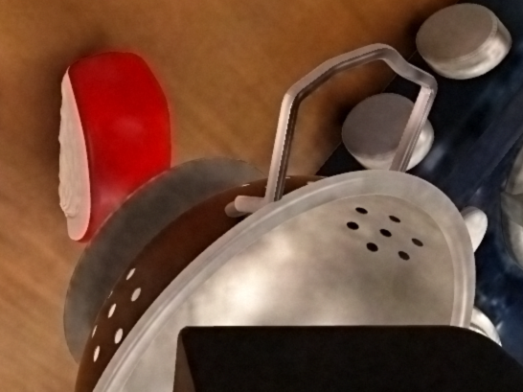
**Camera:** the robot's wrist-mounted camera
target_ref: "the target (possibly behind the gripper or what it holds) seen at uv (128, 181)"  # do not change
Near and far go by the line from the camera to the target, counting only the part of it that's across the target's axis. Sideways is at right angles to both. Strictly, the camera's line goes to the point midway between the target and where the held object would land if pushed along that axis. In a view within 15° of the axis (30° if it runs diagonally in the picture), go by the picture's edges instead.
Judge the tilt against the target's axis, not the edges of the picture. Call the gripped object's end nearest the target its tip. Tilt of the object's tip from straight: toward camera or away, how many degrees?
Toward, 7°
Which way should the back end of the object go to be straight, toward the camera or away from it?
Toward the camera, by 7°.
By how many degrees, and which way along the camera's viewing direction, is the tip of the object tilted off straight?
7° toward the camera
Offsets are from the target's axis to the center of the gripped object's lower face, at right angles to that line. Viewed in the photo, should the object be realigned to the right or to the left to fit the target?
Right
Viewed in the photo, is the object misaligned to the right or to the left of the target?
Left
